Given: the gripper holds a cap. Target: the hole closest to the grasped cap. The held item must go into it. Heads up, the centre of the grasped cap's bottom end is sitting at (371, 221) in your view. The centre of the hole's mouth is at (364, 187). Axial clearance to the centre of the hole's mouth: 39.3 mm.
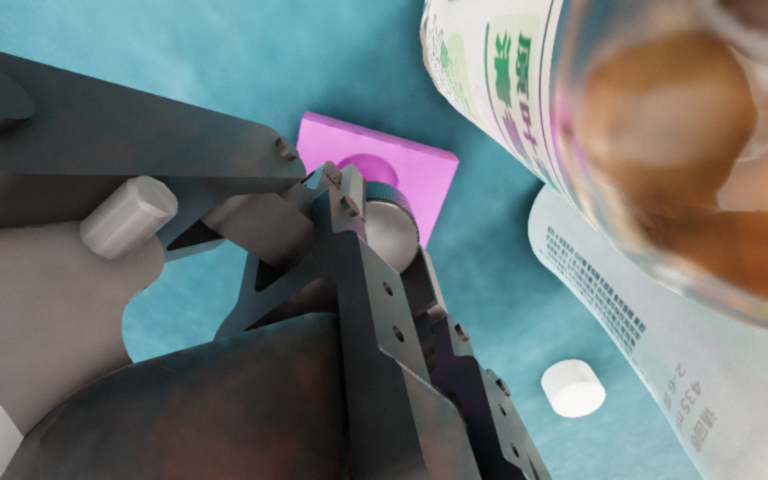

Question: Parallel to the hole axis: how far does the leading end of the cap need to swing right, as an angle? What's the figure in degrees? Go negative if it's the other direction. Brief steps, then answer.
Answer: Leading end at (371, 221)
10 mm back along its center line: (372, 233)
If it were straight, that would be at (371, 234)
The difference has a component of 0.9 px right
At about 3.05 px/mm, that's 0.9 / 3.05 = 0.3 mm
Its back end leans asin(0.3 / 10) = 2° that way, so its leading end points left
So: 2
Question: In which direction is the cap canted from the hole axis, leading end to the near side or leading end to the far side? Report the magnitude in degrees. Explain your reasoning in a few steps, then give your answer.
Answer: If it were straight, the cap would be seen about 26° from end-on
It's seen about 24° from end-on
Its back end leans 26 - 24 = 2° to the near side, so its leading end points to the far side
So: far side, 2°
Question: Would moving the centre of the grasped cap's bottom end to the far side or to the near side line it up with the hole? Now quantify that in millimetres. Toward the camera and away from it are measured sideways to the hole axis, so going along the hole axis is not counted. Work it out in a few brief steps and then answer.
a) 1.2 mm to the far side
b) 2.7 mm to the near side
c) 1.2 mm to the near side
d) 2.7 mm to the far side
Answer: Leading end at (371, 221), hole at (364, 187)
Gap along the axis ≈ 39.3 mm
Pushed straight in, it lands at (370, 182)
Its miss has a component of 5.7 px to the near side
Scale that way ≈ 2.15 px/mm
Offset = 5.7 / 2.15 = 2.7 mm
So: d
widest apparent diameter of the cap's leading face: 85 px
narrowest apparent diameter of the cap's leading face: 78 px
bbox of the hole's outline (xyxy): [328, 153, 399, 219]
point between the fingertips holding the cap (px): (367, 234)
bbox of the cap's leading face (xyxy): [328, 180, 413, 258]
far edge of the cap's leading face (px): (371, 258)
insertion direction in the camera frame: [-0.04, -0.48, 0.88]
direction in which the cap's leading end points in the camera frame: [-0.07, -0.45, 0.89]
